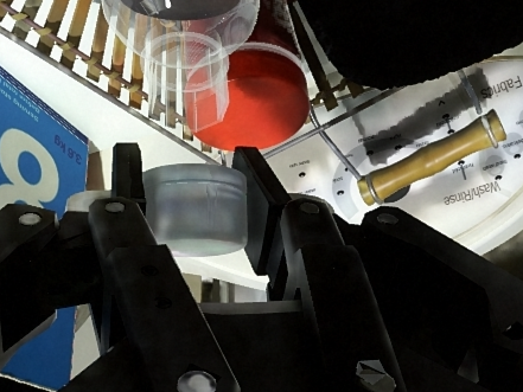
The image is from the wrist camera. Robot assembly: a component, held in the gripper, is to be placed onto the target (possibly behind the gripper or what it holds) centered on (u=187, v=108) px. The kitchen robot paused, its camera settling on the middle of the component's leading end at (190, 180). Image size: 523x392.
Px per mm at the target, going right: 3.1
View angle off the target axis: 52 deg
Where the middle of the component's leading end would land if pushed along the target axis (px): (188, 94)

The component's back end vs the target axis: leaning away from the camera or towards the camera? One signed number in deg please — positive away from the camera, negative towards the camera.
+14

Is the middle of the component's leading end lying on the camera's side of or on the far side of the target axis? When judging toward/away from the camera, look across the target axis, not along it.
Camera's side

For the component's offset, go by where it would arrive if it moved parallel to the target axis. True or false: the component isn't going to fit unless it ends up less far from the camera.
False
